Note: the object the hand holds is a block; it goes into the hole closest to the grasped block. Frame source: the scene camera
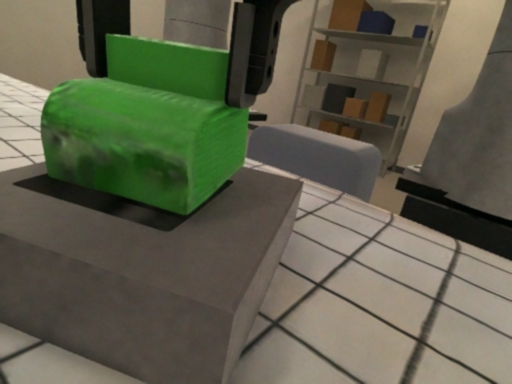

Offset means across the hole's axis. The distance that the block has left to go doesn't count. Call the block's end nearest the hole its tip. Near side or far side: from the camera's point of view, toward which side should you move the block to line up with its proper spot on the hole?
Near side
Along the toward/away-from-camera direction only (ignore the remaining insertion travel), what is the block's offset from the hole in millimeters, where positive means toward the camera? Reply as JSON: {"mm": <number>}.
{"mm": -4.7}
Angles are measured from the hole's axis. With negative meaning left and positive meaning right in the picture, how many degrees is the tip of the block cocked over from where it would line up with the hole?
3°
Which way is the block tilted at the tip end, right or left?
Right
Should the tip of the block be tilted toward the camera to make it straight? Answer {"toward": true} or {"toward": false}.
{"toward": true}
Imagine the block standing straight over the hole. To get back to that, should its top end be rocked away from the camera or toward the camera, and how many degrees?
Away from the camera, 4 degrees.
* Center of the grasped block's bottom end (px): (159, 170)
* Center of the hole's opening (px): (140, 182)
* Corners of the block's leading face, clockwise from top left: (46, 177), (141, 141), (245, 166), (188, 218)
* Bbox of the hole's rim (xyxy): [8, 152, 235, 233]
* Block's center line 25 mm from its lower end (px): (159, 118)
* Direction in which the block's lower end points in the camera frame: [-0.13, 0.90, 0.42]
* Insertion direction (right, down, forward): [-0.17, 0.92, 0.34]
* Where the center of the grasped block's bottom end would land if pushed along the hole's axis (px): (158, 180)
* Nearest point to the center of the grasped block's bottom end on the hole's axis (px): (141, 172)
